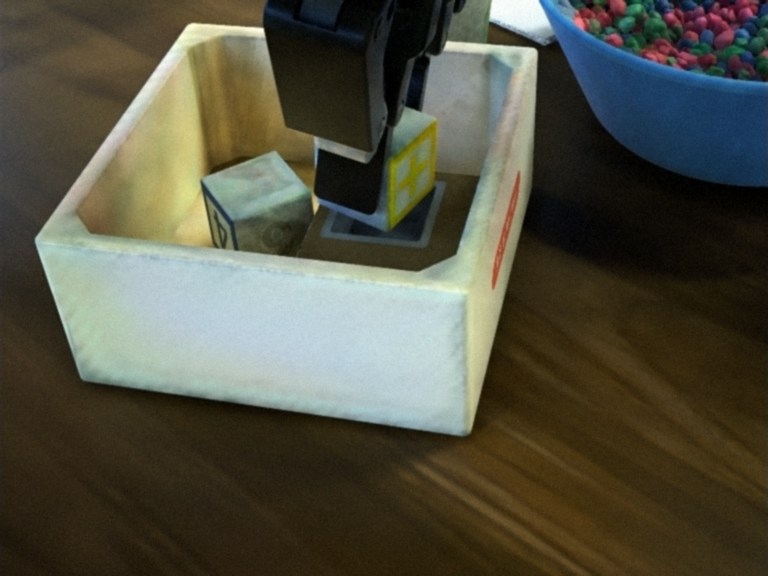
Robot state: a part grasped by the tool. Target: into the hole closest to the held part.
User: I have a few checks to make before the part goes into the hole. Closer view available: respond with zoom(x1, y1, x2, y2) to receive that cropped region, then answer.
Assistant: zoom(240, 80, 480, 320)
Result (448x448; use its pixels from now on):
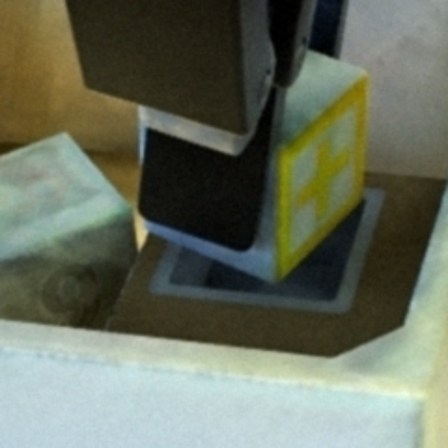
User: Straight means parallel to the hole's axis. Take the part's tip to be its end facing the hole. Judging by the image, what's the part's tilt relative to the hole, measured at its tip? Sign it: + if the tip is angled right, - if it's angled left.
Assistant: -2°
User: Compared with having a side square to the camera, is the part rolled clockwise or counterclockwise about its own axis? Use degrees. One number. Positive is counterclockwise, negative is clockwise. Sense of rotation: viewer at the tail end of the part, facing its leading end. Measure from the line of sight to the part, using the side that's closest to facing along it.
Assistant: -35
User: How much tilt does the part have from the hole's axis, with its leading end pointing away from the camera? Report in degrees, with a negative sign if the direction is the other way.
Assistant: 0
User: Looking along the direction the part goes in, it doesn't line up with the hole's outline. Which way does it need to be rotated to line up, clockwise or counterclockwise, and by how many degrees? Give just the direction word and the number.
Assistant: counterclockwise 21
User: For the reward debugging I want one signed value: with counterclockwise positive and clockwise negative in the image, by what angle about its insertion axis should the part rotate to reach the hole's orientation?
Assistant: 21°
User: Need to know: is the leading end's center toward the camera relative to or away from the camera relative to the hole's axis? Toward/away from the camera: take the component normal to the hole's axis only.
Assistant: away
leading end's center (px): [253, 216]
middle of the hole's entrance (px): [269, 240]
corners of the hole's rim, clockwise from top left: [208, 182], [368, 198], [334, 302], [165, 283]
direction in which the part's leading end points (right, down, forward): [0.01, 0.74, 0.67]
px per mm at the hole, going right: 5.5
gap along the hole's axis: 2 mm
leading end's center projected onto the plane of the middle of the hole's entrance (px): [254, 226]
